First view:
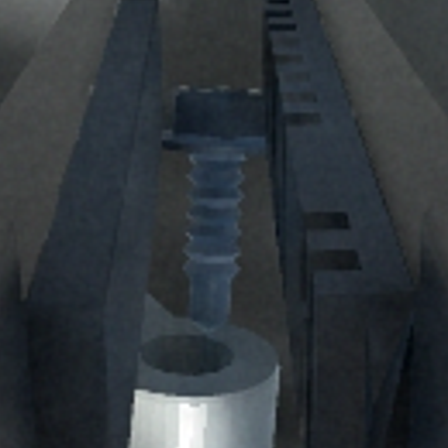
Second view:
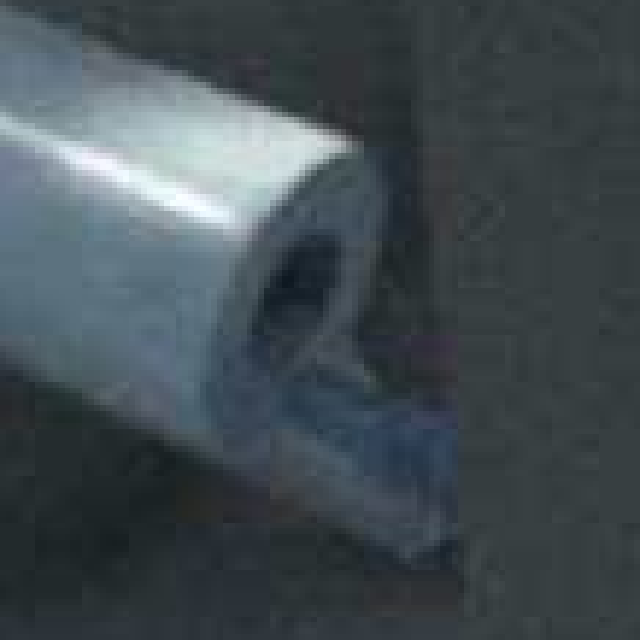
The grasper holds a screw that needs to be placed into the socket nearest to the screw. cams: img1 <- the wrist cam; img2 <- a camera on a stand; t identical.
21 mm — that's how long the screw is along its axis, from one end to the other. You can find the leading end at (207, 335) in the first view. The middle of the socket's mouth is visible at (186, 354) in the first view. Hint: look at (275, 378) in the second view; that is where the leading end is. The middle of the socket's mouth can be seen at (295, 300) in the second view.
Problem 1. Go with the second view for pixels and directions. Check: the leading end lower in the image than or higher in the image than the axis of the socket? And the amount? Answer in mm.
Lower, 3.7 mm
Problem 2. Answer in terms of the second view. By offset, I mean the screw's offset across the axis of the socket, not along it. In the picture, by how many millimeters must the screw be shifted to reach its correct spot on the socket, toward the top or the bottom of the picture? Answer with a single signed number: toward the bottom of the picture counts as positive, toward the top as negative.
-3.7 mm
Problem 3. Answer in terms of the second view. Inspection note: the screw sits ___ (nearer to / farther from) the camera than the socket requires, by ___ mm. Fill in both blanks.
Farther from, 1.8 mm
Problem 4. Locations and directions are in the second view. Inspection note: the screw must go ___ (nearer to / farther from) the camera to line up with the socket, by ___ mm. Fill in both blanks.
Nearer to, 1.8 mm
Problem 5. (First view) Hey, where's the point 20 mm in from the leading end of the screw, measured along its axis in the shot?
(220, 99)
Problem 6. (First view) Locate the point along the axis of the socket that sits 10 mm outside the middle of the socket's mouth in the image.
(193, 238)
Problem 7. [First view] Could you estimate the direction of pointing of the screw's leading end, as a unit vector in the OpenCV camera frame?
[-0.06, 0.99, 0.13]
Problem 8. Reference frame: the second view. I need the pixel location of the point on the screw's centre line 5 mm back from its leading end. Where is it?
(369, 431)
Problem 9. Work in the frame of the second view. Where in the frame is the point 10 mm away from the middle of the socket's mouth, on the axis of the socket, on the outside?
(493, 385)
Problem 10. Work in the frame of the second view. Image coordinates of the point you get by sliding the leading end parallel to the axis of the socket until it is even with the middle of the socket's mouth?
(274, 378)
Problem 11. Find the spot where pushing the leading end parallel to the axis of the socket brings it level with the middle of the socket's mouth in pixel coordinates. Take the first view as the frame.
(207, 335)
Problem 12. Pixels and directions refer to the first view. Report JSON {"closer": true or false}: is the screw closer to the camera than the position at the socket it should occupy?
{"closer": false}
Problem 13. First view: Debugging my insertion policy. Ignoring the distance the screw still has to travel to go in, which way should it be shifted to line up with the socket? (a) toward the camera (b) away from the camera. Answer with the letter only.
a
